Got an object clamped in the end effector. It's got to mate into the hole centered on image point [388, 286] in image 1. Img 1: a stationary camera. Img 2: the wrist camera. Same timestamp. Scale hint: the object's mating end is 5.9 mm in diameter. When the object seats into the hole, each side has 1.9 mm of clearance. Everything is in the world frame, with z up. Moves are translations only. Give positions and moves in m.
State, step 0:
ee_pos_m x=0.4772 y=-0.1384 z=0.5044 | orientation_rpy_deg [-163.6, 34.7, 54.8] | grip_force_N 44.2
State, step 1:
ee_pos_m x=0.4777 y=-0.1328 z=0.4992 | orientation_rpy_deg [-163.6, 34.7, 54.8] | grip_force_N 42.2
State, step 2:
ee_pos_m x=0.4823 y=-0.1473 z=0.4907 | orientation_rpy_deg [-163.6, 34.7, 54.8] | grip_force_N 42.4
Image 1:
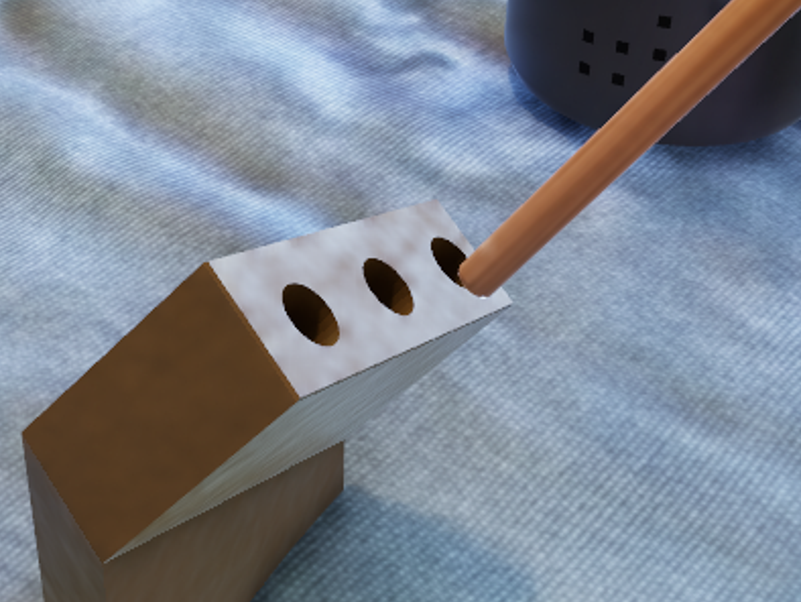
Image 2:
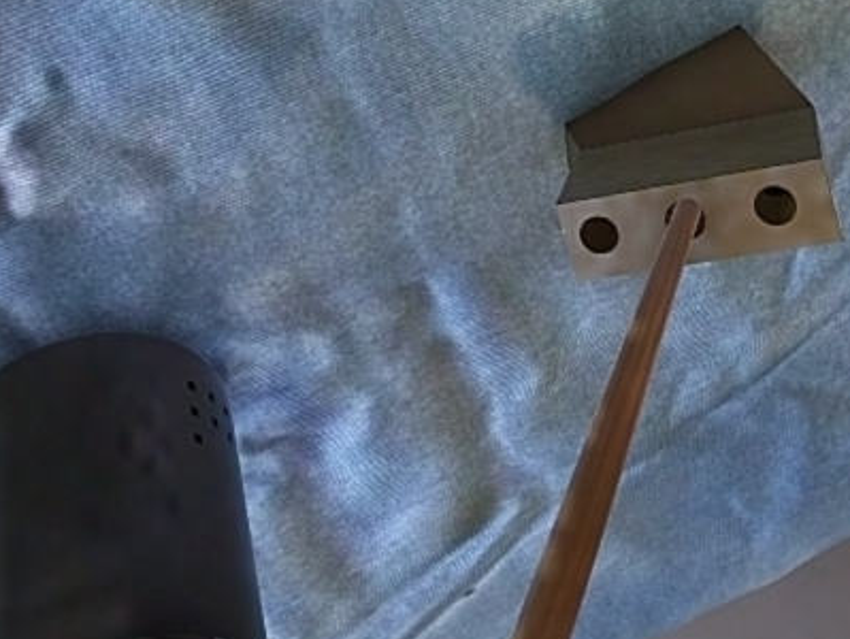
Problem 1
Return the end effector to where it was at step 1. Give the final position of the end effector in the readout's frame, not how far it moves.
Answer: x=0.4777 y=-0.1328 z=0.4992
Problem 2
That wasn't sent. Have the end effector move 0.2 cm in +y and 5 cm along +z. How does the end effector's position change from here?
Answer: x=0.0000 y=0.0020 z=0.0500
